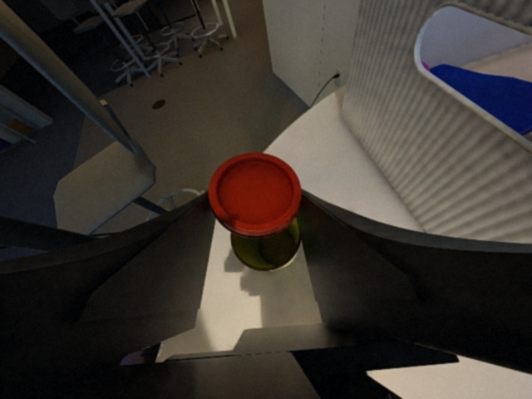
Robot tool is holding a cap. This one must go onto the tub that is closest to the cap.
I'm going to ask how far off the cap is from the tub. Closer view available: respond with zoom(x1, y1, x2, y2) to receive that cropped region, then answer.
zoom(170, 120, 370, 320)
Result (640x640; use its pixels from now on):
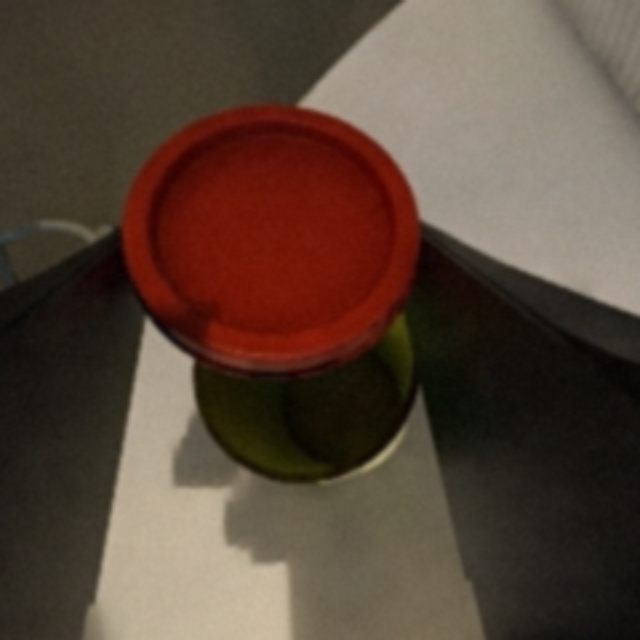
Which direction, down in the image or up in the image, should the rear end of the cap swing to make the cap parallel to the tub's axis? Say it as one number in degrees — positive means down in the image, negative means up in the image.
1
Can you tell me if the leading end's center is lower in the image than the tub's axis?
No
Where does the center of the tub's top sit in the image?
[302, 357]
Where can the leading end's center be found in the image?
[274, 238]
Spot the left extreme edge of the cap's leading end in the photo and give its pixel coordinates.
[129, 234]
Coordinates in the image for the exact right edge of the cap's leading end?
[416, 242]
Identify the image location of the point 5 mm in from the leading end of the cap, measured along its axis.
[274, 225]
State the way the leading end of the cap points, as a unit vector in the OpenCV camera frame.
[-0.05, 0.47, 0.88]
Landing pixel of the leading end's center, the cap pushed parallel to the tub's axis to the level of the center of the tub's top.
[299, 284]
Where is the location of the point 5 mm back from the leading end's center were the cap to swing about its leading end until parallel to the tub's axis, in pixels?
[268, 226]
